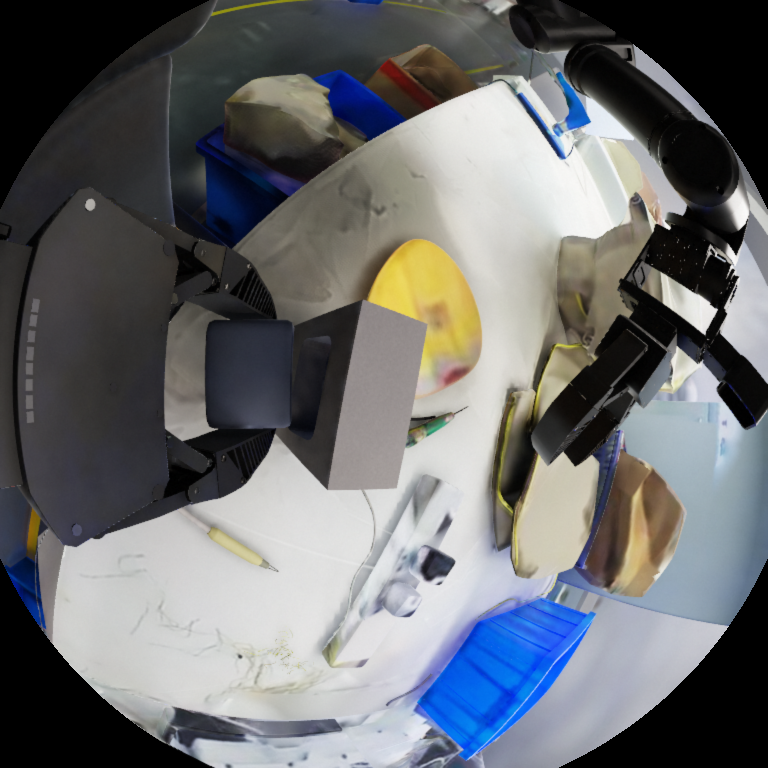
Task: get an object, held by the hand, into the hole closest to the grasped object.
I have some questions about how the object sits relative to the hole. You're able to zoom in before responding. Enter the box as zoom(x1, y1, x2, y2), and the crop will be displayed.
zoom(120, 250, 380, 510)
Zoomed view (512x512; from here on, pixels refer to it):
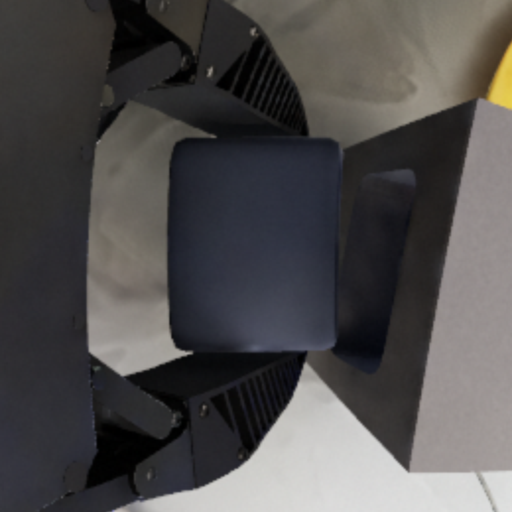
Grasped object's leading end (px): [335, 244]
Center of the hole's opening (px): [366, 268]
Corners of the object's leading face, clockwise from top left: [345, 134], [339, 363], [330, 324], [335, 153]
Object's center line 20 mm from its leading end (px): [272, 243]
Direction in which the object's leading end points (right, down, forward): [0.93, 0.01, 0.36]
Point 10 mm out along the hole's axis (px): [337, 263]
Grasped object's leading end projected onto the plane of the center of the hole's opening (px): [369, 251]

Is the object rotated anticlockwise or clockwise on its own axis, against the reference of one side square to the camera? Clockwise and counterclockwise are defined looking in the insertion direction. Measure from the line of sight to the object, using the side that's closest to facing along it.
Clockwise

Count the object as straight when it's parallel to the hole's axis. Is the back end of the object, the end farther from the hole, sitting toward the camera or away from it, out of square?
Away from it

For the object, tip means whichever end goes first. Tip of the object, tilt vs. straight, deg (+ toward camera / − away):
12.1°
